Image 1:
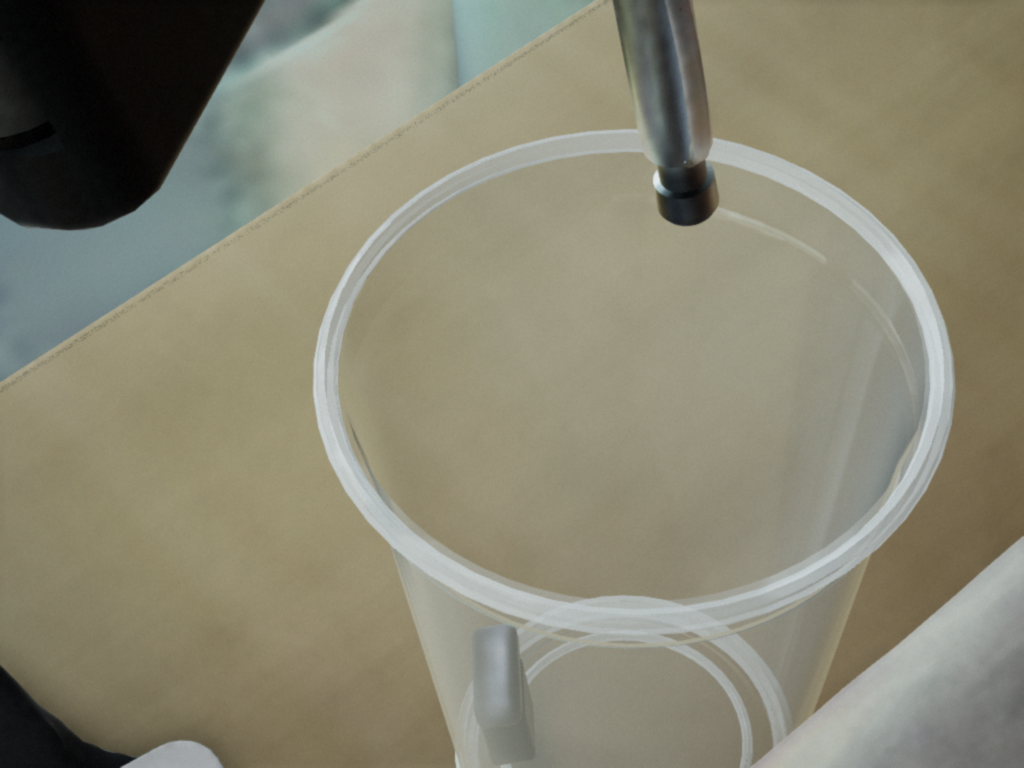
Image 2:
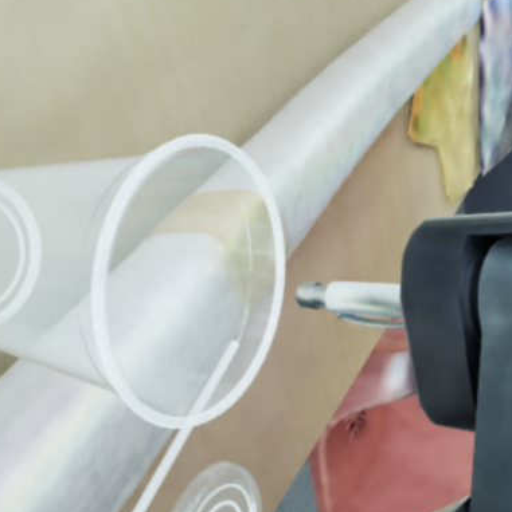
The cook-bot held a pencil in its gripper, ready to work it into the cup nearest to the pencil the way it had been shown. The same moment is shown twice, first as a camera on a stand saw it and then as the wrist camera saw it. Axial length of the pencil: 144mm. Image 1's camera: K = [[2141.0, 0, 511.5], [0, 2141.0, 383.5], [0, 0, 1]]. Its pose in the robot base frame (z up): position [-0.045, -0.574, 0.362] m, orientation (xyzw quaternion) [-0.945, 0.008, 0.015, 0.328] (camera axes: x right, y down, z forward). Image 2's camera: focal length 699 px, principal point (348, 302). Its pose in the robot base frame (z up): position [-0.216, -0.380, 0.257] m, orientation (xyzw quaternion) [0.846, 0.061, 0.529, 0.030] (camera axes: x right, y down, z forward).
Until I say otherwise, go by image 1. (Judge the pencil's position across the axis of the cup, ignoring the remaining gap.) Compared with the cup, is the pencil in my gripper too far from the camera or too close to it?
It's too far from the camera.
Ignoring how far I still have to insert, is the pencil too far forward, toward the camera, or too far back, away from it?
It's too far back.
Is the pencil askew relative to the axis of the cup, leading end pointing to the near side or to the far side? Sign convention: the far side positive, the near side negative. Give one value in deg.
-2
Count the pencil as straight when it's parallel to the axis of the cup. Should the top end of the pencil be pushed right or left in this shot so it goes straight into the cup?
Right.
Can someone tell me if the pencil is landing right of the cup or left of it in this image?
It's landing right of it.
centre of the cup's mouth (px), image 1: (632, 352)
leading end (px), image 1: (689, 207)
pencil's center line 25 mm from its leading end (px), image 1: (664, 67)
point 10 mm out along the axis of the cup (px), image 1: (633, 308)
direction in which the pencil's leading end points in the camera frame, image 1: [0.19, 0.65, 0.74]
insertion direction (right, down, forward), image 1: [0.03, 0.62, 0.78]
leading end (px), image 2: (302, 294)
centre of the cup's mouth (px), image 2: (209, 284)
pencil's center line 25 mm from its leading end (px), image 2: (370, 298)
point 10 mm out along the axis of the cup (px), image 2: (235, 287)
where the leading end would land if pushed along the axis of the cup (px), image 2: (223, 284)
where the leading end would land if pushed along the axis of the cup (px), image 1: (682, 348)
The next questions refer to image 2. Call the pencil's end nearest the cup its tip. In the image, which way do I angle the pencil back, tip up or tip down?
Tip up
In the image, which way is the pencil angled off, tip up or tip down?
Tip down
